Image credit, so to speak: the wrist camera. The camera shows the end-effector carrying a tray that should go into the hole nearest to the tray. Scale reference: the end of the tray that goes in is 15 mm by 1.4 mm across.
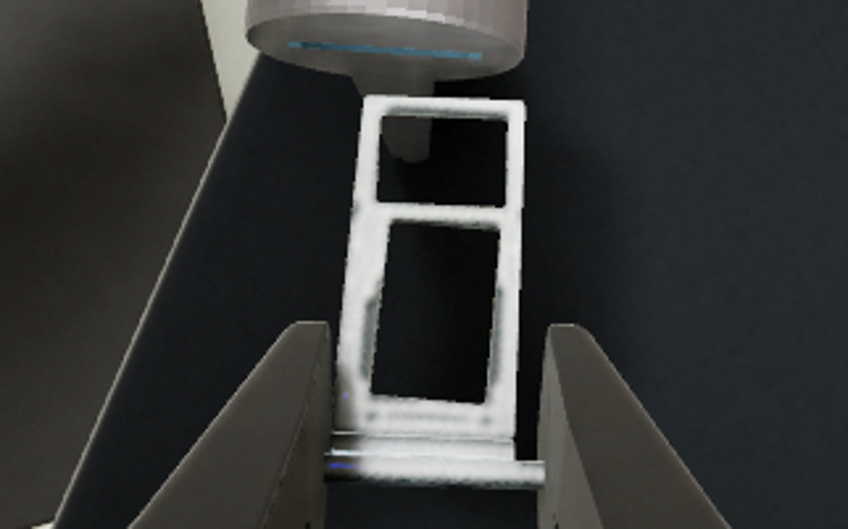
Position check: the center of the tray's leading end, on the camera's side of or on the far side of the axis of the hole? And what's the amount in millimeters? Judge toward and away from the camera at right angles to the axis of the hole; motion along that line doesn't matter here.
3 mm to the camera's side
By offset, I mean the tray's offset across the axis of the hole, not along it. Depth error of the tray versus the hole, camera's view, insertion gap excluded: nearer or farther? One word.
nearer
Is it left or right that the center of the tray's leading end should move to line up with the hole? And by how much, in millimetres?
6 mm left
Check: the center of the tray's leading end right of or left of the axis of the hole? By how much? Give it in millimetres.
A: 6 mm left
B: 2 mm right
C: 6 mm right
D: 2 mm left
C
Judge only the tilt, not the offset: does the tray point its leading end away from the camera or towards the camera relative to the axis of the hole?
Away
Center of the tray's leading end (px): (444, 98)
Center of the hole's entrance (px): (384, 50)
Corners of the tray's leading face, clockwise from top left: (364, 92), (524, 100), (523, 104), (364, 96)
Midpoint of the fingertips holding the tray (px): (436, 382)
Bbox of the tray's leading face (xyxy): [364, 92, 524, 104]
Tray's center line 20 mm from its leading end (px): (432, 323)
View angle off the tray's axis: 71°
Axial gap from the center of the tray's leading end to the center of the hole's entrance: 5 mm
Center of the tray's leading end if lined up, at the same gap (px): (380, 100)
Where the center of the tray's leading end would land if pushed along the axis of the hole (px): (448, 47)
